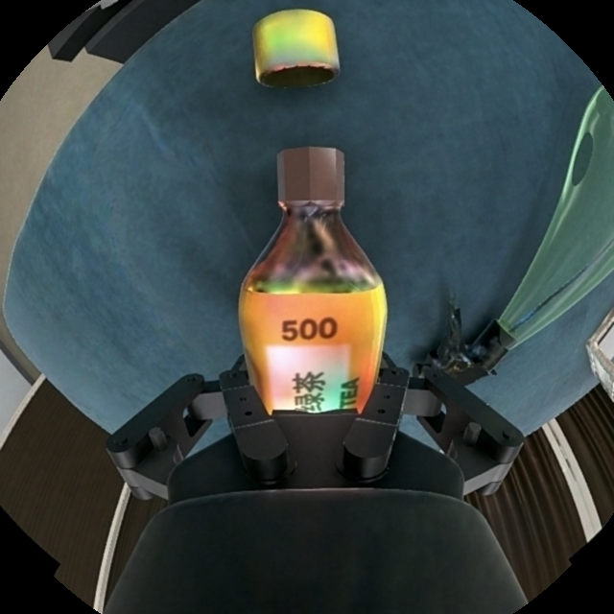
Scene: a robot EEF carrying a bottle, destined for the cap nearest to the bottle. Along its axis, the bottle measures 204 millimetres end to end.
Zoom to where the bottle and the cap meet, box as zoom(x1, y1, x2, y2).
zoom(100, 0, 480, 380)
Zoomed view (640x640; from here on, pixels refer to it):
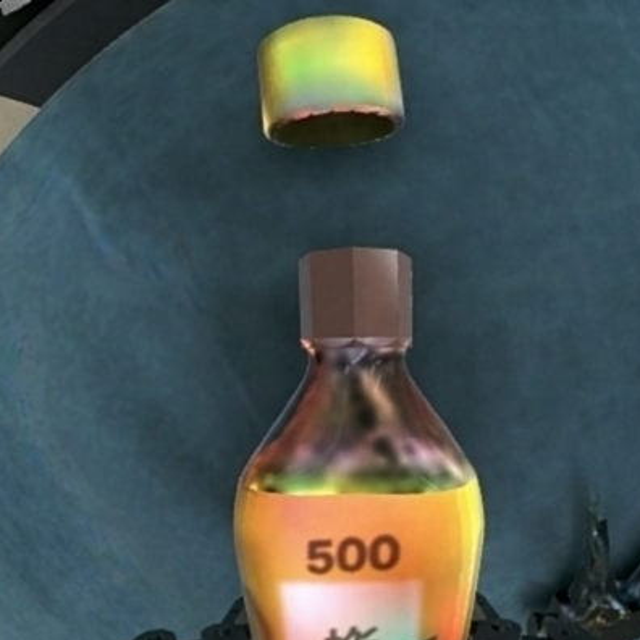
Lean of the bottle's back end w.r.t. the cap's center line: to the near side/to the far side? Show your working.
Leading end at (354, 257)
50 mm back along its center line: (358, 449)
If it were straight, that would be at (369, 439)
The difference has a component of 11.2 px to the near side
At about 1.45 px/mm, that's 11.2 / 1.45 = 7.7 mm
Its back end leans asin(7.7 / 50) = 9° that way, so its leading end points to the far side
So: Near side
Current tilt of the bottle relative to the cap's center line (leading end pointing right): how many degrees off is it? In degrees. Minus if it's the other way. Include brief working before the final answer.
Leading end at (354, 257)
50 mm back along its center line: (358, 449)
If it were straight, that would be at (369, 439)
The difference has a component of 11.7 px left
At about 3.67 px/mm, that's 11.7 / 3.67 = 3.2 mm
Its back end leans asin(3.2 / 50) = 4° that way, so its leading end points right
So: +4
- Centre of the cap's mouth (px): (335, 131)
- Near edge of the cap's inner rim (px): (332, 111)
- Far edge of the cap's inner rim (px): (337, 146)
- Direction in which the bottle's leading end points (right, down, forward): [-0.02, -0.91, -0.41]
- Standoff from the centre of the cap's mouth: 34.0 mm
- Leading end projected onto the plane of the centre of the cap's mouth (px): (342, 132)
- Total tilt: 10°
